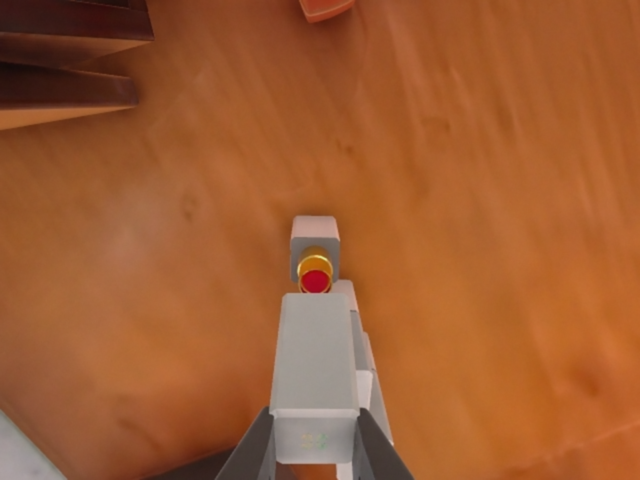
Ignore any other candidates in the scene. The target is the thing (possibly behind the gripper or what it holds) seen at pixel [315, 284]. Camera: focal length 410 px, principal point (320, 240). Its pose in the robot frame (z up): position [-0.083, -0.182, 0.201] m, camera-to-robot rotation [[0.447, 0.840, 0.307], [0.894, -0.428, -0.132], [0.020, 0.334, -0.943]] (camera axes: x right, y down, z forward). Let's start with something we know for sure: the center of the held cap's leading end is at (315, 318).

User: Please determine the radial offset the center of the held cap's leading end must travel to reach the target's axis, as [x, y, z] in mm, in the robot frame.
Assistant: [-1.6, 1.0, 0.0]
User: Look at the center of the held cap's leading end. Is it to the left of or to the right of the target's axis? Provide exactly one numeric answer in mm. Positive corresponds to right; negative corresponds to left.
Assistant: -0.3
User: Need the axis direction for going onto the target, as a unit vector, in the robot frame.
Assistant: [0.00, 0.00, -1.00]
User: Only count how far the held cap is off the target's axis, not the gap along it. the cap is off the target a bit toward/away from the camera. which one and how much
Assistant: away, 1.9 mm
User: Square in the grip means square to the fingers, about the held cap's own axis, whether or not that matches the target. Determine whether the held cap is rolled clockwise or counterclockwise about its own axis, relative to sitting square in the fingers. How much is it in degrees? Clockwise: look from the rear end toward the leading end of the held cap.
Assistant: Counterclockwise, 1.3°
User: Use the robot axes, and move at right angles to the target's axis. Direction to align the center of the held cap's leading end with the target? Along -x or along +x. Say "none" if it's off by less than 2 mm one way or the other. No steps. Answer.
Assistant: none
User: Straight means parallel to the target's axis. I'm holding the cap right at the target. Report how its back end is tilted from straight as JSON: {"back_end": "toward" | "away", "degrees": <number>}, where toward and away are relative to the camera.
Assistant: {"back_end": "away", "degrees": 12.1}
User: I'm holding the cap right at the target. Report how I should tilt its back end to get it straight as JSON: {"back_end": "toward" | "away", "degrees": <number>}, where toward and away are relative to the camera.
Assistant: {"back_end": "toward", "degrees": 12.1}
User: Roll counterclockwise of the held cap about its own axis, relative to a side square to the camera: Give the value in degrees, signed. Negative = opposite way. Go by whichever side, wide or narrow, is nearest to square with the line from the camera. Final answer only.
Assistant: 0.5
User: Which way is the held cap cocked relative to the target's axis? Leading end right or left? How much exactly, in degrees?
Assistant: Right, 1.2°
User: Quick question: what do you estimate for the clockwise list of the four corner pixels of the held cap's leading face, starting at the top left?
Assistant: (282, 292), (349, 293), (346, 341), (284, 341)
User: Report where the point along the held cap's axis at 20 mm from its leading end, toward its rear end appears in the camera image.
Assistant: (315, 364)
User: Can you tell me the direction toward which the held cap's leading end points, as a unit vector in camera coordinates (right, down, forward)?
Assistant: [0.00, -0.52, 0.85]
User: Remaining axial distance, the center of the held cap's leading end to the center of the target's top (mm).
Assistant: 21.9 mm
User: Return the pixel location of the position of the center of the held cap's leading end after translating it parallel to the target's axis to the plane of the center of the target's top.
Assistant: (315, 288)
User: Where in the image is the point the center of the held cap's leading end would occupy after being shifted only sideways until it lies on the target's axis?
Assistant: (316, 313)
